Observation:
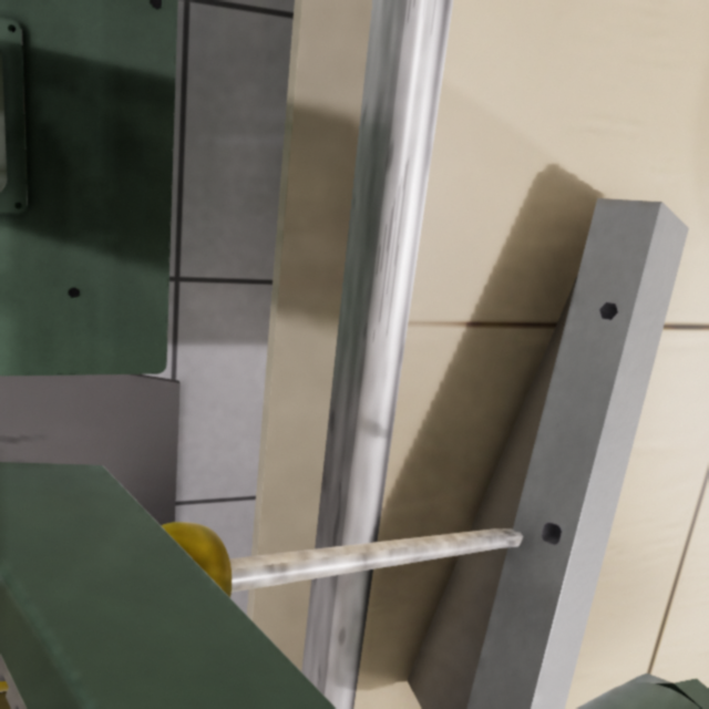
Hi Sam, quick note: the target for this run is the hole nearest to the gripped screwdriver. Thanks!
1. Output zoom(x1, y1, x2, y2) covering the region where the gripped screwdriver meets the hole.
zoom(460, 490, 580, 610)
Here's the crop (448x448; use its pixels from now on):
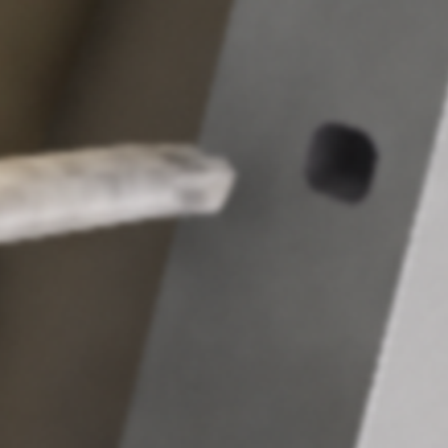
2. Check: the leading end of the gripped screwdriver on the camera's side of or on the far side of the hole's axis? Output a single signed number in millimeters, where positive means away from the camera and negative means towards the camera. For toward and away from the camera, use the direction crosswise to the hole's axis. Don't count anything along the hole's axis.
+4.5
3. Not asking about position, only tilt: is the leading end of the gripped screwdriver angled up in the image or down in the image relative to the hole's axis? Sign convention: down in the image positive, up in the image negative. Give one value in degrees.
-1
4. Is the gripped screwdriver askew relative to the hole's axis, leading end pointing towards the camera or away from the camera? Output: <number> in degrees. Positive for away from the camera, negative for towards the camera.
+1
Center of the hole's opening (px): [340, 163]
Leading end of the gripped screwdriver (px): [227, 176]
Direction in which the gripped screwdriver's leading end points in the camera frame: [0.62, 0.14, 0.77]
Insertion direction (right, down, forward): [0.63, 0.15, 0.76]
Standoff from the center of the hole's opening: 11.8 mm
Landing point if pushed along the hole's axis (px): [291, 170]
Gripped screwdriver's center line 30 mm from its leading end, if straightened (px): [41, 194]
